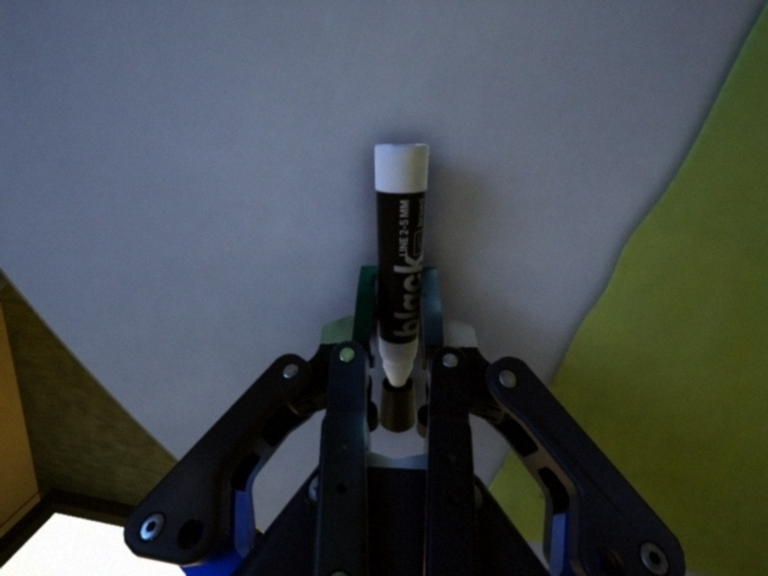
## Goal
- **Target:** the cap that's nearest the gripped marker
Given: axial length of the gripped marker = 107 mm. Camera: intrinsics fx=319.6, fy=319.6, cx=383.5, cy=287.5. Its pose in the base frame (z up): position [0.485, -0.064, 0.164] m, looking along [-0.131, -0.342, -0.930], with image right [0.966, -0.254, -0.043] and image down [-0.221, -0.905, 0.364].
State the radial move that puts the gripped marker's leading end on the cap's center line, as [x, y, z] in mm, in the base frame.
[0.1, 0.0, -1.6]

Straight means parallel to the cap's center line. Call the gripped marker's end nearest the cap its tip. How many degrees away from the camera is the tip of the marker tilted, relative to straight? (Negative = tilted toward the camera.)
4.5°

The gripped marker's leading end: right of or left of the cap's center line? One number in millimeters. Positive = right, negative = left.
0

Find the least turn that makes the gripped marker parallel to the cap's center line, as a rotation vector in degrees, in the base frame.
[-4, 1, 0]

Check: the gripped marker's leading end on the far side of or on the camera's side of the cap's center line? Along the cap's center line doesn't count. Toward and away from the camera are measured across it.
Camera's side

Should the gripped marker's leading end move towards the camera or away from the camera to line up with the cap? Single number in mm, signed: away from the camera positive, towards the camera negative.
2

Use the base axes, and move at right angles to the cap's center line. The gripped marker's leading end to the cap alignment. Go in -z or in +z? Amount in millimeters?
2 mm -z

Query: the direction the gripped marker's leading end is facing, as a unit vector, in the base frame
[-0.25, -0.97, -0.07]

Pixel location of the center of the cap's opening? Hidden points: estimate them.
(397, 383)

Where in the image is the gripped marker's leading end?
(397, 381)

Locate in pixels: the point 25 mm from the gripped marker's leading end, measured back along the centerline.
(398, 339)

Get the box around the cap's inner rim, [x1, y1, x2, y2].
[383, 374, 412, 393]

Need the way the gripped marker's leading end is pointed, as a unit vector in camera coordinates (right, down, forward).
[0.01, 0.90, 0.43]

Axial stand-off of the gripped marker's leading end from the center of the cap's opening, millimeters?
3 mm

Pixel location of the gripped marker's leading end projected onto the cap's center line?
(397, 379)

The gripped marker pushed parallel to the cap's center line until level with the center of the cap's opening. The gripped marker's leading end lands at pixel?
(397, 385)
